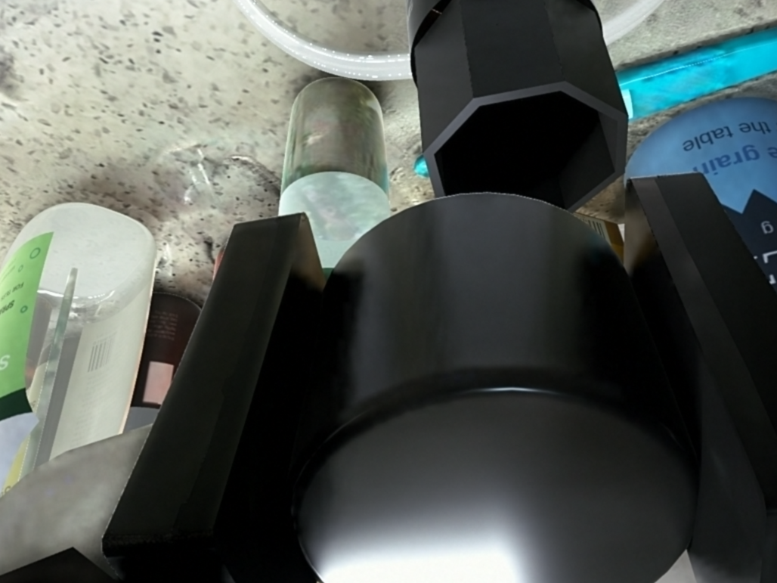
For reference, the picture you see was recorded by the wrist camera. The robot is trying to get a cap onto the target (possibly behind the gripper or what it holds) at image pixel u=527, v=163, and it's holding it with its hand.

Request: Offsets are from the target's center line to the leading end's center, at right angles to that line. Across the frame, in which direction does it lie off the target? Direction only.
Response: left
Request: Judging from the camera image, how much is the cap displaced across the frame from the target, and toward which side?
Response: 9.5 mm toward the left
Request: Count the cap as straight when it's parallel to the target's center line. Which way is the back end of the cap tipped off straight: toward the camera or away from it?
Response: The back end is tipped toward the camera.
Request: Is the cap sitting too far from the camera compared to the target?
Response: No
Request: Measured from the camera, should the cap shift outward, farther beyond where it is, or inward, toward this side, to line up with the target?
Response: Outward
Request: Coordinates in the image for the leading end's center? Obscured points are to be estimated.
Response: [473, 328]
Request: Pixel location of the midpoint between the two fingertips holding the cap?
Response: [469, 270]
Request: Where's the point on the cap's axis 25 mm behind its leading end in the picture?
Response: [487, 528]
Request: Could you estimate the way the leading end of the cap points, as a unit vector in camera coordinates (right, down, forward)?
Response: [0.02, -0.55, 0.84]
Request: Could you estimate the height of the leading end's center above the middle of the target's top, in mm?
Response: 27.6 mm
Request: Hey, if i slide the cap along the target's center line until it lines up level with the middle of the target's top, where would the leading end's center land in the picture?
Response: [452, 145]
